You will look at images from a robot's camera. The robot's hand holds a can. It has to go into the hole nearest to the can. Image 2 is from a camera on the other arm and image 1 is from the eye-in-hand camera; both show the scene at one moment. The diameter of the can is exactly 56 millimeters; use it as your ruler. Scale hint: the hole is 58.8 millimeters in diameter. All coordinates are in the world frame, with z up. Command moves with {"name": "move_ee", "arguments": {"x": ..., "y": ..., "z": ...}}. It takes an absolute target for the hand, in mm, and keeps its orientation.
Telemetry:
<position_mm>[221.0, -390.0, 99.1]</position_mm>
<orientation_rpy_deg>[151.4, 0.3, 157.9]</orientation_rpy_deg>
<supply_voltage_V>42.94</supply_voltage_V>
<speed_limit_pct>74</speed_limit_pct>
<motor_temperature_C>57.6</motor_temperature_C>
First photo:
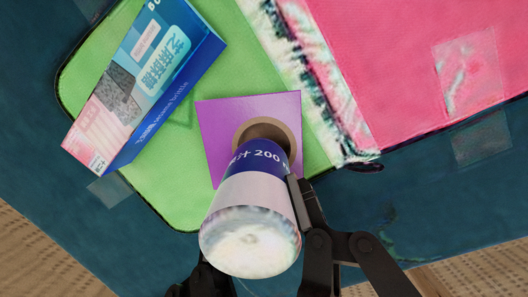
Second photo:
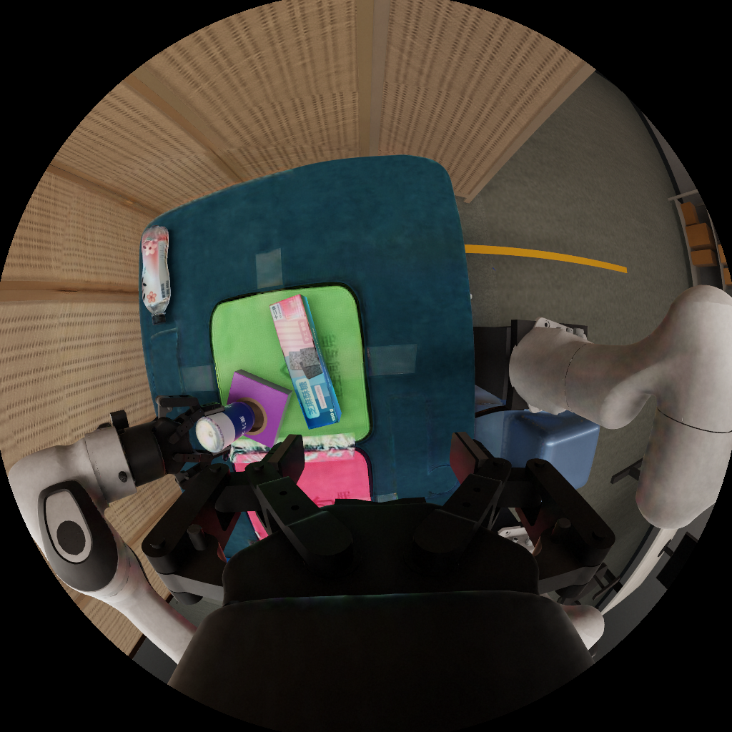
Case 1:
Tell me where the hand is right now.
[221.0, -390.0, 99.1]
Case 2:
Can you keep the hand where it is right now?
{"name": "move_ee", "arguments": {"x": 221.0, "y": -390.0, "z": 99.1}}
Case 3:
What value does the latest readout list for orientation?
[151.4, 0.3, 157.9]
